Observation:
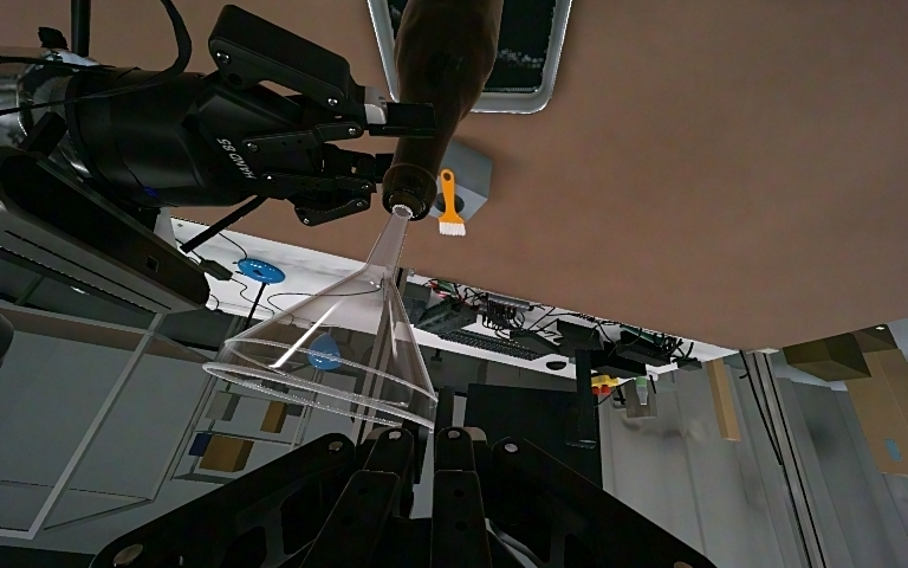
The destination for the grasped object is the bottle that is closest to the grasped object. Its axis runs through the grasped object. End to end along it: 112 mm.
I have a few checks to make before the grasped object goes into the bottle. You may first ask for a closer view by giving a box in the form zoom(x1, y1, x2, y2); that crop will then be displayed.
zoom(340, 160, 460, 280)
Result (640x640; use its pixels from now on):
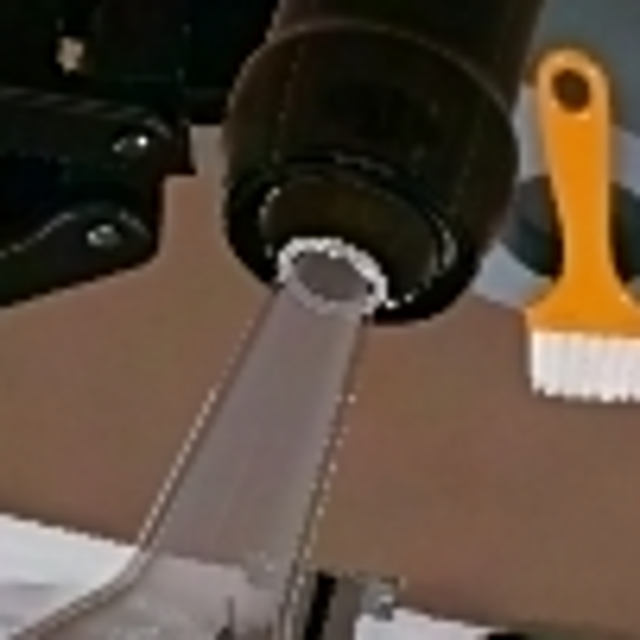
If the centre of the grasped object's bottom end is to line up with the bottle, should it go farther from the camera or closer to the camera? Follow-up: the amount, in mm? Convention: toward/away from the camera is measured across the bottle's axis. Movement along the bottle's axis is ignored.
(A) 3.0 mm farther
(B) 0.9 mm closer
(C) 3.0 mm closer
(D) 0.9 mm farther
C
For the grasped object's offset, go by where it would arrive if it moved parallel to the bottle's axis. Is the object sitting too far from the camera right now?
Yes
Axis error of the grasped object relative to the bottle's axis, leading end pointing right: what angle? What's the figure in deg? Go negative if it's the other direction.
5
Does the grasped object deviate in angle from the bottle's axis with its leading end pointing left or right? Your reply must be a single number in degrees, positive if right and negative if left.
5
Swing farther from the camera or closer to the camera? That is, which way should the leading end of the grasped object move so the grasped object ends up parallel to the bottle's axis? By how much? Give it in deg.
0°
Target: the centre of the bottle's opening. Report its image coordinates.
(348, 246)
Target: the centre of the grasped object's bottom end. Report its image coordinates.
(334, 272)
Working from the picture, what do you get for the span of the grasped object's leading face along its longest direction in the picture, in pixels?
115
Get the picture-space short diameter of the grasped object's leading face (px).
67
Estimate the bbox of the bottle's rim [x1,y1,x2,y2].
[257, 183, 438, 304]
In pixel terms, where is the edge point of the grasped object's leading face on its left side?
(280, 252)
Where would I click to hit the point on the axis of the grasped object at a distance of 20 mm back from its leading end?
(278, 414)
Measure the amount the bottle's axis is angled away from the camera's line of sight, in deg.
52
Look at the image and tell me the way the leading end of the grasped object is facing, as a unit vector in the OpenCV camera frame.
[0.22, -0.86, 0.46]
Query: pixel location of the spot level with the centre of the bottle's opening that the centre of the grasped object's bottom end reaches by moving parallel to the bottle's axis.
(337, 260)
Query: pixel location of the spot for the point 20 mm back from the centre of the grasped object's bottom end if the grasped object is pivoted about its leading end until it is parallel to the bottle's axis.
(294, 419)
